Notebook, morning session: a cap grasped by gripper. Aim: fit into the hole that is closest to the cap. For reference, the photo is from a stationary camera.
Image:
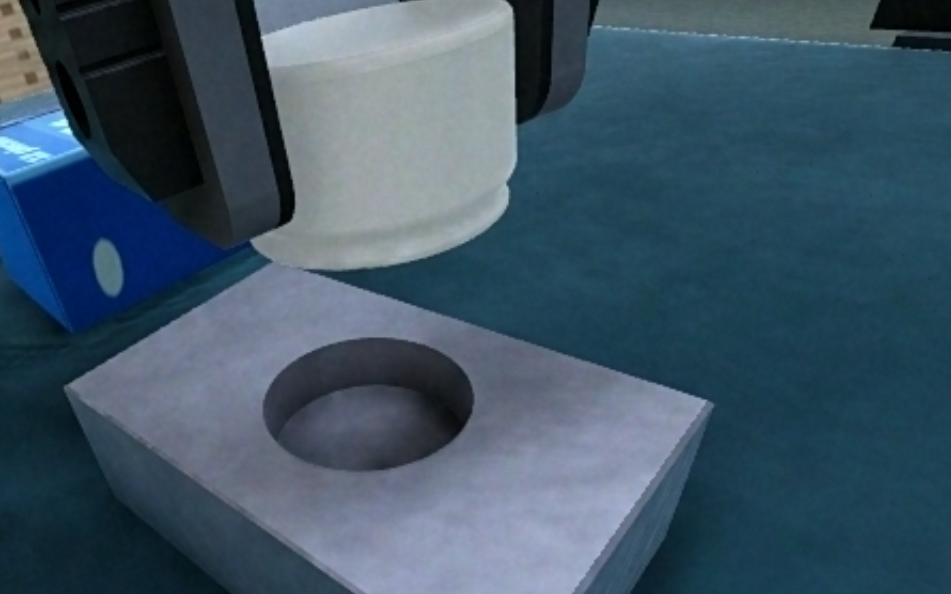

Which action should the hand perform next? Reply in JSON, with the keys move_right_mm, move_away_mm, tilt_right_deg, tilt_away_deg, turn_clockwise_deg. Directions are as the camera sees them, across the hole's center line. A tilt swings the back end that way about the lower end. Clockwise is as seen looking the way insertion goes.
{"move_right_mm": -3.0, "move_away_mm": 6.6, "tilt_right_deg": 3, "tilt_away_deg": -2, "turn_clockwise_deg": 0}
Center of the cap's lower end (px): [374, 211]
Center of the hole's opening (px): [365, 396]
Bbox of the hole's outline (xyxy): [262, 337, 473, 471]
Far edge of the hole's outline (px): [362, 338]
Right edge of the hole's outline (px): [472, 388]
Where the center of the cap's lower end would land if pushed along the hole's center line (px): [386, 422]
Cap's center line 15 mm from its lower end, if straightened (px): [365, 71]
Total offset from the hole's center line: 7 mm
